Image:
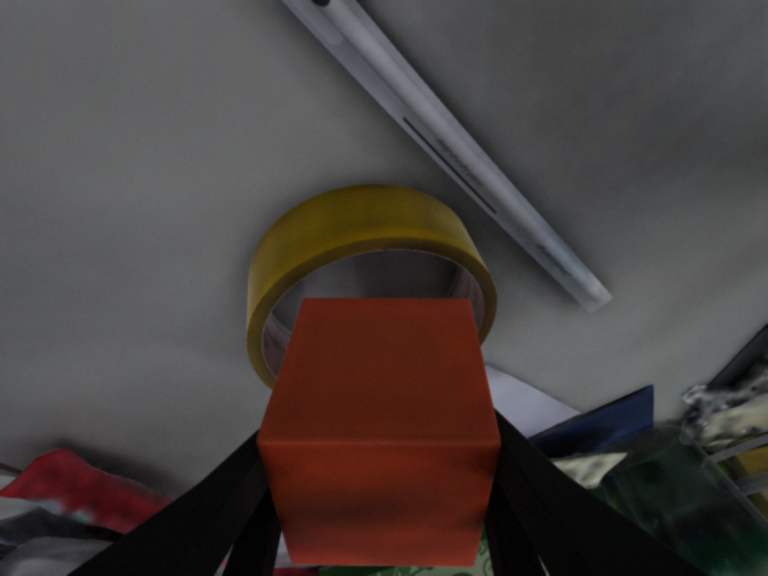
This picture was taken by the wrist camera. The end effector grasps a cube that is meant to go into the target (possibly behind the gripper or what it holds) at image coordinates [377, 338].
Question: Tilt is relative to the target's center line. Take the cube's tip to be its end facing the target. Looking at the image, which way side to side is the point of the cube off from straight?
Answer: Right
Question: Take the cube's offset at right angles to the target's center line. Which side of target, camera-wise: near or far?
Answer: Near.
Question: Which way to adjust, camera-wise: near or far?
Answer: Far.
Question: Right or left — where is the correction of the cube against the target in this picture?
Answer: Left
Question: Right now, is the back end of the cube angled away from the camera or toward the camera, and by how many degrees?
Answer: Toward the camera, 11 degrees
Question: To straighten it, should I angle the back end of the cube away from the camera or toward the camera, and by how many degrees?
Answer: Away from the camera, 11 degrees
